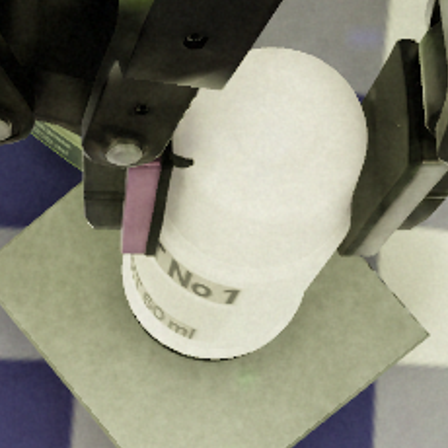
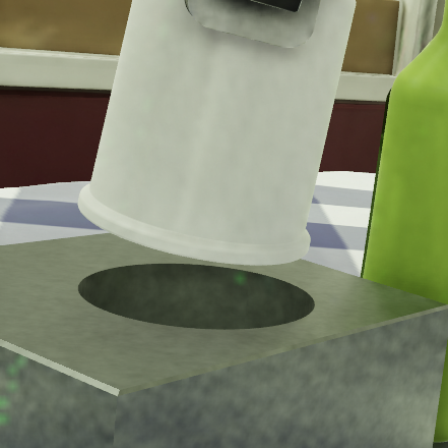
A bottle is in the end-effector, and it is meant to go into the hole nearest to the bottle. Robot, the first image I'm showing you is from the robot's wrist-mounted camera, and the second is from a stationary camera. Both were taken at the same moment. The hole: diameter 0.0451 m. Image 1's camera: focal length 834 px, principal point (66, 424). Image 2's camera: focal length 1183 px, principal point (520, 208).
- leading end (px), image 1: (212, 270)
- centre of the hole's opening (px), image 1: (211, 275)
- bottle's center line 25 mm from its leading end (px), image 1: (230, 231)
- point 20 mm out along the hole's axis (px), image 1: (219, 256)
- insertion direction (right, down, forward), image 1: [0.08, 0.04, 1.00]
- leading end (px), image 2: (196, 226)
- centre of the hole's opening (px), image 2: (199, 293)
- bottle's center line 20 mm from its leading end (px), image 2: (218, 127)
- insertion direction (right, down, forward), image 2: [-0.14, 0.97, 0.18]
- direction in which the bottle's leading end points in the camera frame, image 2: [-0.27, 0.95, 0.19]
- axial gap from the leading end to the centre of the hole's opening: 13.4 mm
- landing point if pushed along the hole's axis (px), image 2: (189, 292)
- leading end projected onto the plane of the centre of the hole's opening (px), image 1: (208, 282)
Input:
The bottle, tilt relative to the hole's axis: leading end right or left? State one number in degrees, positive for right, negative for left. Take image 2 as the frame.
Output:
-7
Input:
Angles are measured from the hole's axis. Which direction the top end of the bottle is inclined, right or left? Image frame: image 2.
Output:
It is inclined to the right.
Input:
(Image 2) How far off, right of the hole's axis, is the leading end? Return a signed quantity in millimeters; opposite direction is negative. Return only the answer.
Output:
-1.9
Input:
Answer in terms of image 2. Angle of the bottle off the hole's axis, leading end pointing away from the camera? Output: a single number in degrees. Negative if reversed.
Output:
3
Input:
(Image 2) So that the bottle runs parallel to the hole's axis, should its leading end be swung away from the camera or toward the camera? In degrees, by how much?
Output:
toward, 3 deg
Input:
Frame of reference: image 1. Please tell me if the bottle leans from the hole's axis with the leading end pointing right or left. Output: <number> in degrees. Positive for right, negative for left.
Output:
-3
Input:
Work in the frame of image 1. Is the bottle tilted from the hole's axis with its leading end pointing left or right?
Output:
left
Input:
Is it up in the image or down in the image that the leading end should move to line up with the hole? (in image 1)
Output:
up
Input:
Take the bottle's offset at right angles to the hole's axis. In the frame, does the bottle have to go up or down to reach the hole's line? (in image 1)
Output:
It has to go up in the frame.
